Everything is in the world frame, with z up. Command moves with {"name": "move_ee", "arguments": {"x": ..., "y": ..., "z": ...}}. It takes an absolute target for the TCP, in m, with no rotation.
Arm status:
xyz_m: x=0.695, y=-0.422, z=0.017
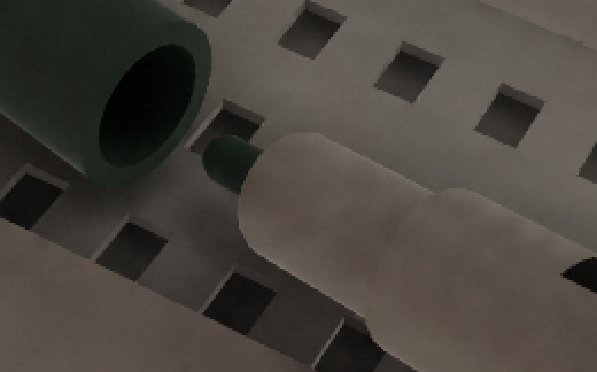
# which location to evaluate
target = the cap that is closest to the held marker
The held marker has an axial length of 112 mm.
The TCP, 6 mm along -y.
{"name": "move_ee", "arguments": {"x": 0.695, "y": -0.428, "z": 0.017}}
